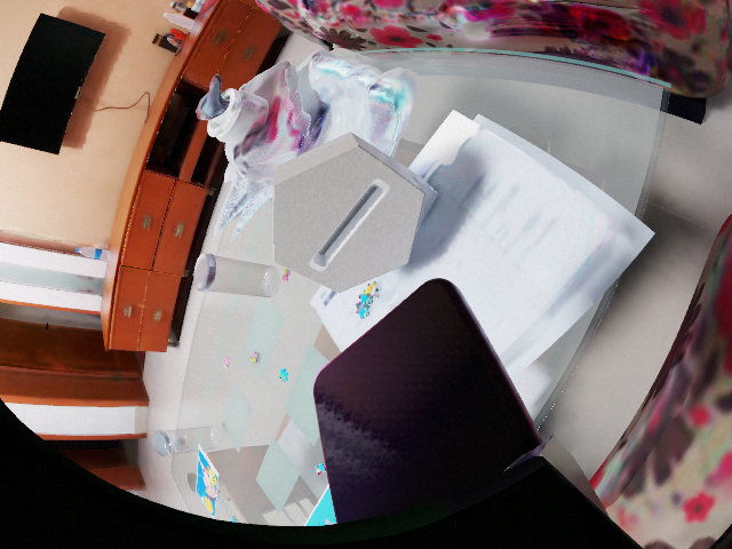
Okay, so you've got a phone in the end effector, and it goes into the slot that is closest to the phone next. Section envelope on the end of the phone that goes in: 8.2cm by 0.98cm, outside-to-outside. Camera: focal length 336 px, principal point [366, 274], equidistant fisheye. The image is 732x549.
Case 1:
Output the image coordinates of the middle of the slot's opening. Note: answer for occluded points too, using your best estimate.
[347, 227]

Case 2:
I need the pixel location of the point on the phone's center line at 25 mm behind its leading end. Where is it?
[389, 379]

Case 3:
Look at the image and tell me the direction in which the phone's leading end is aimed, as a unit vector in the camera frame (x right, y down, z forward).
[-0.22, -0.64, 0.73]

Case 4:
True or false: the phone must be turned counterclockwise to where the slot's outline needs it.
True

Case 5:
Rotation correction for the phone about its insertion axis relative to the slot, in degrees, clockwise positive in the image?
-5

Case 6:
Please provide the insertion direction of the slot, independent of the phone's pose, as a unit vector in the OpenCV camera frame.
[-0.18, -0.60, 0.78]

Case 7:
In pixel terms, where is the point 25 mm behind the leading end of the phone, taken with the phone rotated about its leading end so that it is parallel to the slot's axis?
[386, 378]

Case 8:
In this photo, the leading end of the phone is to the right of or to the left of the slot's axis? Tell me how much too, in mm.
0.4 mm left

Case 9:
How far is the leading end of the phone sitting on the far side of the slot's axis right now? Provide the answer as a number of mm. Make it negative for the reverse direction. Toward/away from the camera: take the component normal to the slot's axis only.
-30.1

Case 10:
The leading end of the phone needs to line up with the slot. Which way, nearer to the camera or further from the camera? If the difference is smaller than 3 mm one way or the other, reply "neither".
further

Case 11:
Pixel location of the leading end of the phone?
[374, 331]

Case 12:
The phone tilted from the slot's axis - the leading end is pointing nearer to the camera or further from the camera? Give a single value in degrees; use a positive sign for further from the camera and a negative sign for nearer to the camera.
-4

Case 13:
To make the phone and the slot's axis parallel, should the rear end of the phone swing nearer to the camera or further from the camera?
nearer

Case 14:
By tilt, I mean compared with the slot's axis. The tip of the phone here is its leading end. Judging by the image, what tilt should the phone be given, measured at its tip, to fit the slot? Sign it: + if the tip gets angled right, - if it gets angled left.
2°

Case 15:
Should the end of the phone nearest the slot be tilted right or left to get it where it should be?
right
